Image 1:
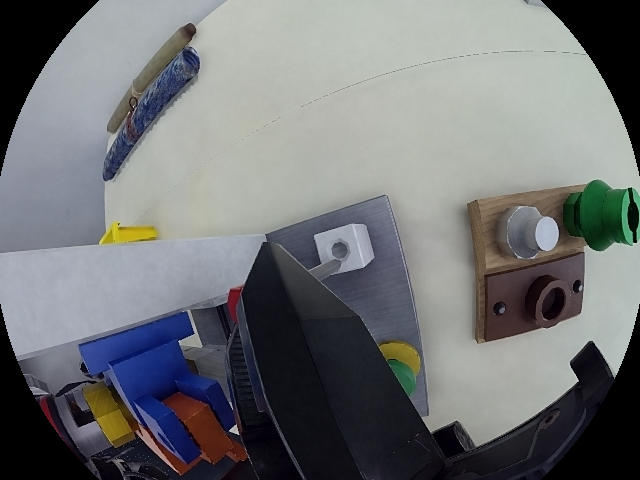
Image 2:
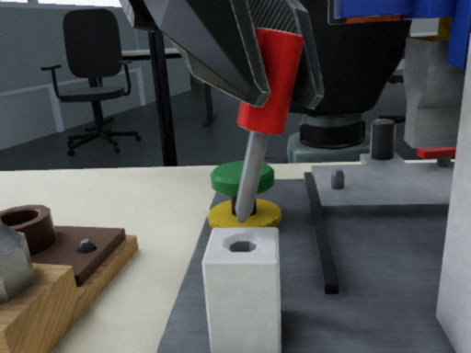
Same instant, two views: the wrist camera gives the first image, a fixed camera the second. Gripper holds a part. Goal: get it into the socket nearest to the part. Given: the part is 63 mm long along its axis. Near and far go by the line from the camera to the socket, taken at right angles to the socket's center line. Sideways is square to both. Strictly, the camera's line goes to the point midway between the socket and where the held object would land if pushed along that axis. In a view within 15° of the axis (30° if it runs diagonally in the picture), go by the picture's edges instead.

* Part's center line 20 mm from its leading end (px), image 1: (317, 273)
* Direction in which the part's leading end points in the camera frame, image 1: [0.56, -0.17, 0.81]
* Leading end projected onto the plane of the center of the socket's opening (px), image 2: (241, 234)
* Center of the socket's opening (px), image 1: (338, 250)
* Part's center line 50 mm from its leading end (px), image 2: (271, 75)
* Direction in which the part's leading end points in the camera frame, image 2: [-0.18, 0.94, 0.29]
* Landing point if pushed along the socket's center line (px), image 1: (342, 261)
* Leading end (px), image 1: (339, 262)
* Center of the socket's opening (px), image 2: (242, 242)
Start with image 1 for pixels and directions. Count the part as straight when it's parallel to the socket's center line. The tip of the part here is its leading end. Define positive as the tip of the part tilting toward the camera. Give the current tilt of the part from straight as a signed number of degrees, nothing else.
14
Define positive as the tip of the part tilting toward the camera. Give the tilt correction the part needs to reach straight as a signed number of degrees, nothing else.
-14
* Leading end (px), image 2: (241, 222)
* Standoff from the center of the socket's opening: 4.6 mm
